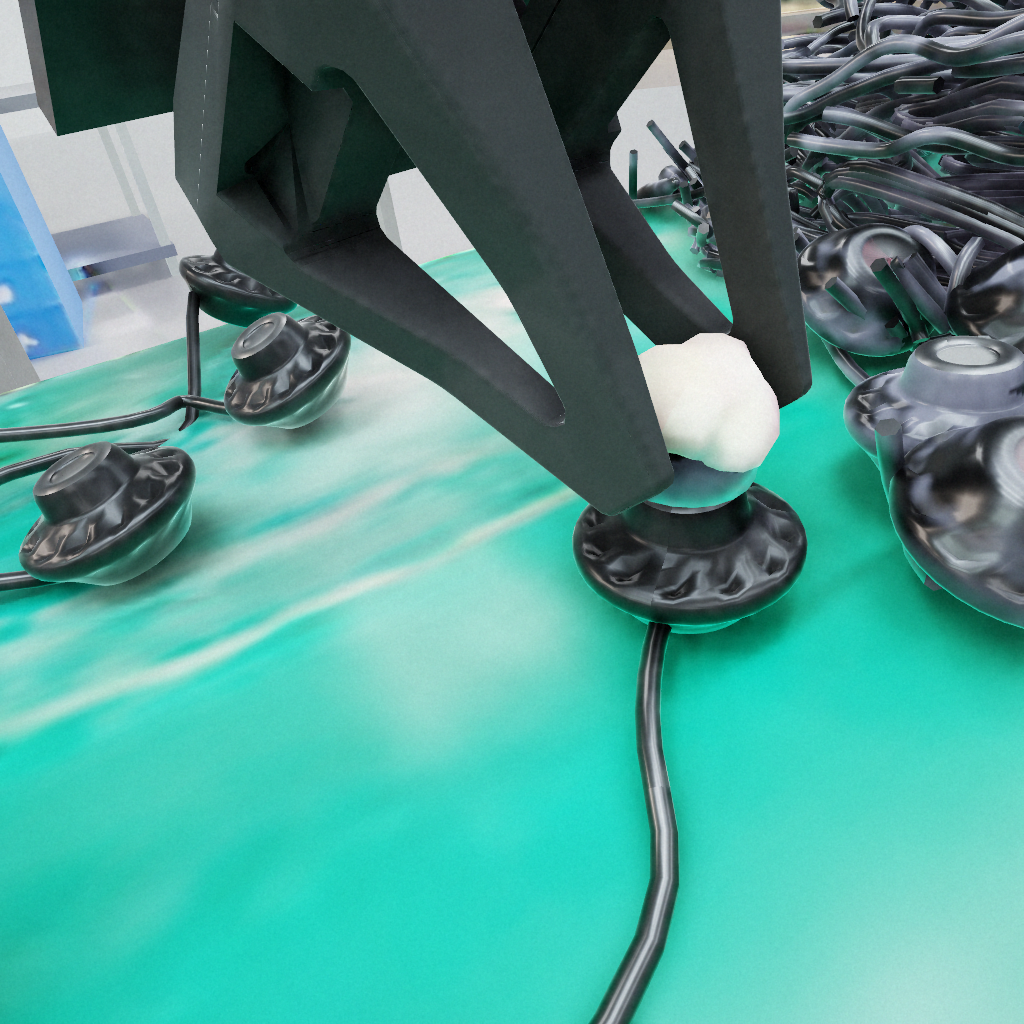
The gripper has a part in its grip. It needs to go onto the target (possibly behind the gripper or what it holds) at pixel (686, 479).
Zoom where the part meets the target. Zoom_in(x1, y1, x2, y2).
zoom_in(520, 240, 850, 570)
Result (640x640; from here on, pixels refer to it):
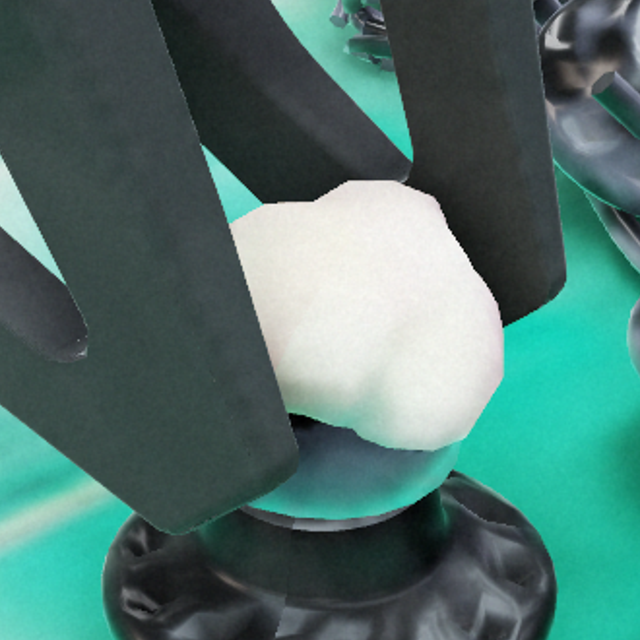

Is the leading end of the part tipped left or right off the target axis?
Left

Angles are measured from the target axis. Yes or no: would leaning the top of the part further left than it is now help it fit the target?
yes

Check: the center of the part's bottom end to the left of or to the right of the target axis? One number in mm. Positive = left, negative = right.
1.5

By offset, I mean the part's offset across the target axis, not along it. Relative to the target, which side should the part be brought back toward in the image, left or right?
Right

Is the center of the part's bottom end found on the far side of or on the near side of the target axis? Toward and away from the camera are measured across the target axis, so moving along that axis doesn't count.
Near side

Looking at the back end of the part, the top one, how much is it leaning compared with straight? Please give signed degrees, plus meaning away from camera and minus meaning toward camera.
-5.8°

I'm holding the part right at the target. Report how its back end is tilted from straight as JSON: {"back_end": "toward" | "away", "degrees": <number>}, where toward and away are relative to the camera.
{"back_end": "toward", "degrees": 5.8}

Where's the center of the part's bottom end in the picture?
[304, 416]

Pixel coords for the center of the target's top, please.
[322, 465]

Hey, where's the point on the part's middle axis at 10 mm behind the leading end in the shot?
[324, 314]

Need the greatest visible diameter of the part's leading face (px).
312

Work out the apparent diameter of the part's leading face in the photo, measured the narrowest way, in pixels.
186

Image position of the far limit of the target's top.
[321, 409]

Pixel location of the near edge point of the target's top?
[322, 527]

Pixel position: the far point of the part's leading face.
[307, 330]

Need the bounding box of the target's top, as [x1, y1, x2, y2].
[216, 410, 432, 526]

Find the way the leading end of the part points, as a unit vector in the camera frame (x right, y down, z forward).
[-0.01, 0.74, 0.68]

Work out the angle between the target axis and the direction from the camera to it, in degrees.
56.5

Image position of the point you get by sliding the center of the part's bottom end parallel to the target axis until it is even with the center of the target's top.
[304, 498]

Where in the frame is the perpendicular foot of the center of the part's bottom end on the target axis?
[322, 384]
